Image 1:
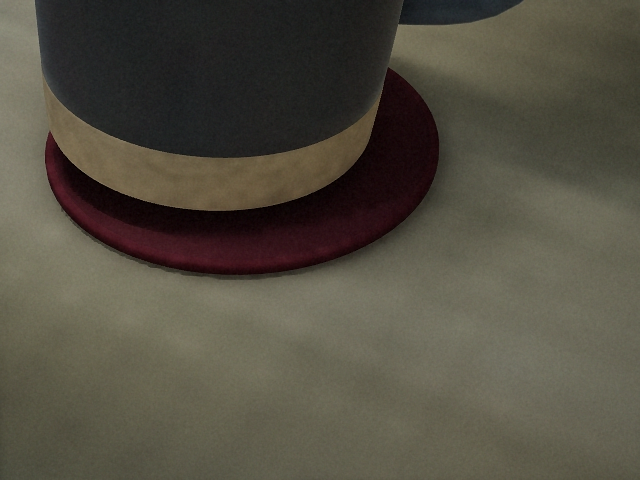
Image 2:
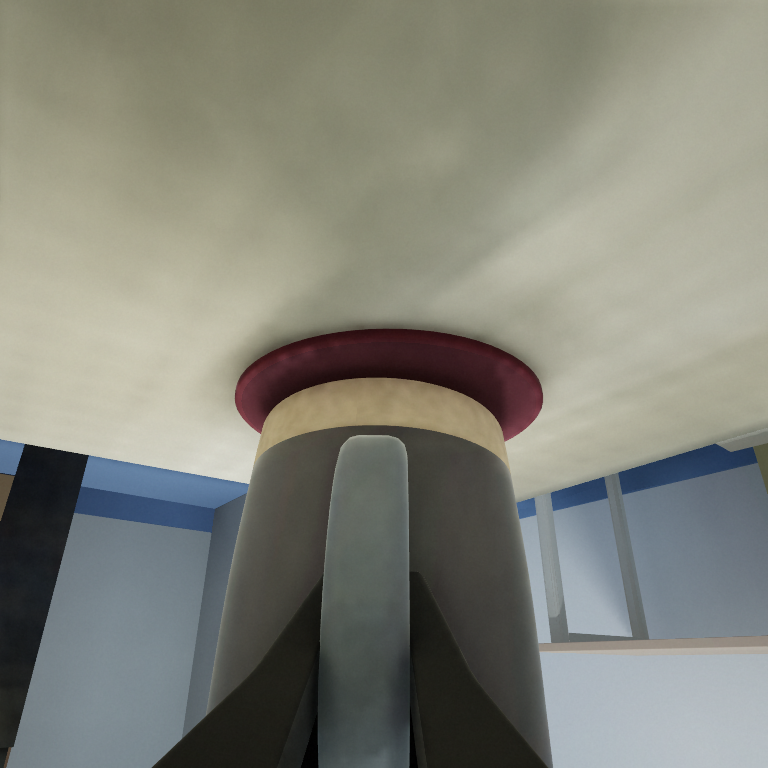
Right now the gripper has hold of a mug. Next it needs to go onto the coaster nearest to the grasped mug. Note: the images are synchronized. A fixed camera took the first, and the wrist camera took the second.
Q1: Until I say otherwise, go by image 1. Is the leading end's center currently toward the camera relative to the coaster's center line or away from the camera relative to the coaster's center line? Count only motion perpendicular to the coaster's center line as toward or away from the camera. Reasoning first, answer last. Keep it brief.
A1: Image 1: leading end at (211, 113), coaster at (244, 135)
Image 2: leading end at (383, 440), coaster at (388, 415)
Let g be the gap along the axis, d the offset away from image 1's camera, and s the offset to the right in image 1
s ≈ -7.2 mm
In image 1 it looks 5.2 mm out along the axis: 0.81 g + 0.59 d + 0.01 s = 5.2
In image 2 it looks -1.7 mm across the axis (right is positive): -1.0 d + 0.02 s = -1.7
Solving: g = 5.4 mm, d = 1.6 mm
So: Away

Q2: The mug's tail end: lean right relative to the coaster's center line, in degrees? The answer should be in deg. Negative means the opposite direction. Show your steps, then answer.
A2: Leading end at (211, 113)
20 mm back along its center line: (215, 38)
If it were straight, that would be at (206, 39)
The difference has a component of 8.7 px right
At about 4.54 px/mm, that's 8.7 / 4.54 = 1.9 mm
Its tail end leans asin(1.9 / 20) = 5° that way, so its leading end points left
So: 5

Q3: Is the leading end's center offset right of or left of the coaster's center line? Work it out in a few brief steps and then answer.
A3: Leading end at (211, 113), coaster at (244, 135)
Gap along the axis ≈ 5.4 mm
Pushed straight on, it lands at (212, 132)
Its miss has a component of 31.1 px left
Scale that way ≈ 4.31 px/mm
Offset = 31.1 / 4.31 = 7.2 mm
So: Left

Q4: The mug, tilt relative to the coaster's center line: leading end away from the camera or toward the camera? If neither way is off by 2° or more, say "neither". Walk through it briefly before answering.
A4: If it were straight, the mug would be seen about 55° from end-on
It's seen about 56° from end-on
Its tail end leans 56 - 55 = 1° away from the camera, so its leading end points toward the camera
So: neither
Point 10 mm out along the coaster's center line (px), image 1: (242, 99)
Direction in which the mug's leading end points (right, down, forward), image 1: [-0.09, 0.77, 0.63]
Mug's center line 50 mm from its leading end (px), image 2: (379, 610)
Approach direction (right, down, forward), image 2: [0.01, -0.89, 0.45]
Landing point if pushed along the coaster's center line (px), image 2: (383, 424)
